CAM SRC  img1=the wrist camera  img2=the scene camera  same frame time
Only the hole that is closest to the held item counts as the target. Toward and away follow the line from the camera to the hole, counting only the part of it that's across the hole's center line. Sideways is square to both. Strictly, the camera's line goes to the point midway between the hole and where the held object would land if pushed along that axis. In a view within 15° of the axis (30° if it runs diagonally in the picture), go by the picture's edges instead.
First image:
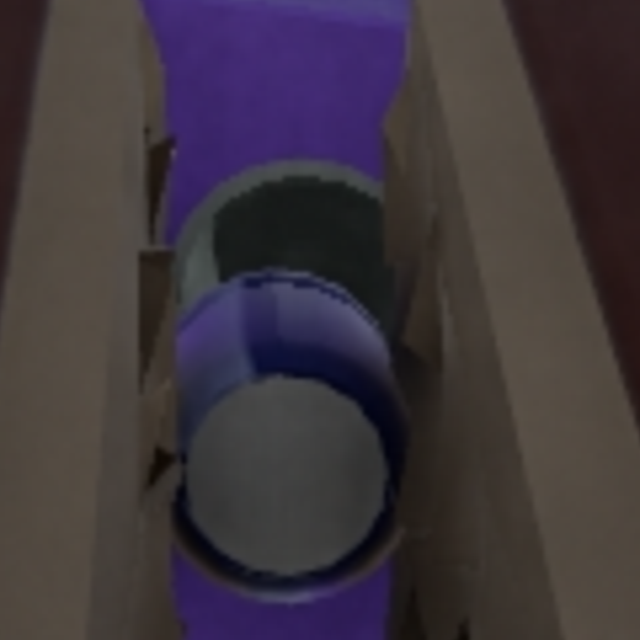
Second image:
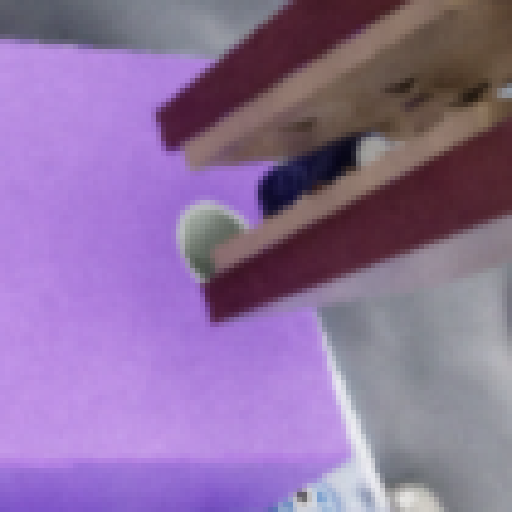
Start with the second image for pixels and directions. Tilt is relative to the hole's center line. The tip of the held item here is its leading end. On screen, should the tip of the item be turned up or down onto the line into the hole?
down
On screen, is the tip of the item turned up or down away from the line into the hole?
up
